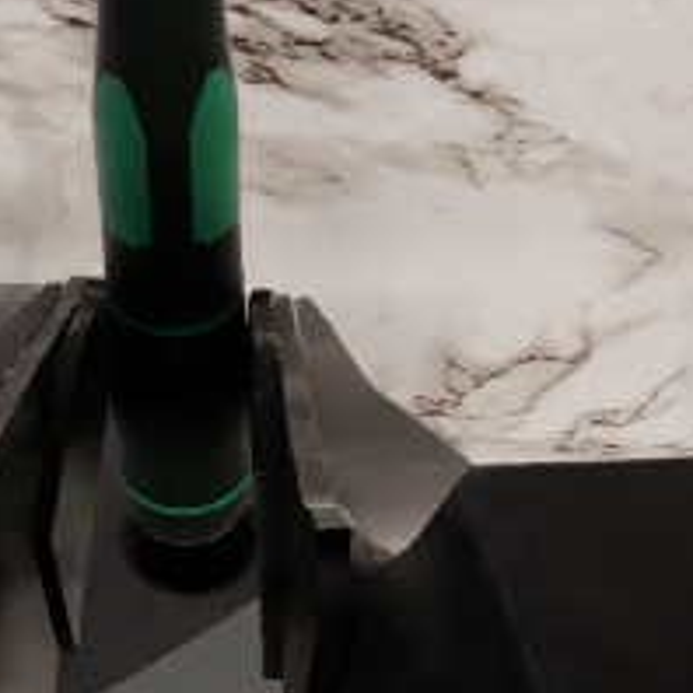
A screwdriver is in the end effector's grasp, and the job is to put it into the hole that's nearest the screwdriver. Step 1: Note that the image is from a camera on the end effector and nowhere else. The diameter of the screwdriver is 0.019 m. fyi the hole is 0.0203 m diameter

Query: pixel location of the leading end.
(187, 500)

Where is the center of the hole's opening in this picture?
(191, 537)

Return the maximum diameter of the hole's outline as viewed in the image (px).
131 px

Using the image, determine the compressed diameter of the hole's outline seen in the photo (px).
105 px

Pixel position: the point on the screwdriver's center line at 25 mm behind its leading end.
(180, 400)

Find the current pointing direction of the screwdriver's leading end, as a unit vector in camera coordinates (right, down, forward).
[-0.02, 0.77, 0.64]

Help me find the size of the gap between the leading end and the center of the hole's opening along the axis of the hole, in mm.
12.1 mm

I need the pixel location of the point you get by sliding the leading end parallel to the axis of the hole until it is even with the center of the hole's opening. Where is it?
(190, 546)

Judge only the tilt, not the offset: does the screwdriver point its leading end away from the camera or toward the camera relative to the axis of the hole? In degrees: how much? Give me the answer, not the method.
away, 5°

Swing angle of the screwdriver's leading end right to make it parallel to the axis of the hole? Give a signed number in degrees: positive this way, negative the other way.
0

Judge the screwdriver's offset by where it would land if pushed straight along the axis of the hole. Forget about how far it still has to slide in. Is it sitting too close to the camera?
Yes

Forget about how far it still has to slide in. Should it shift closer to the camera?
No

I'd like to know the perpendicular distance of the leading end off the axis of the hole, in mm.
1.7 mm
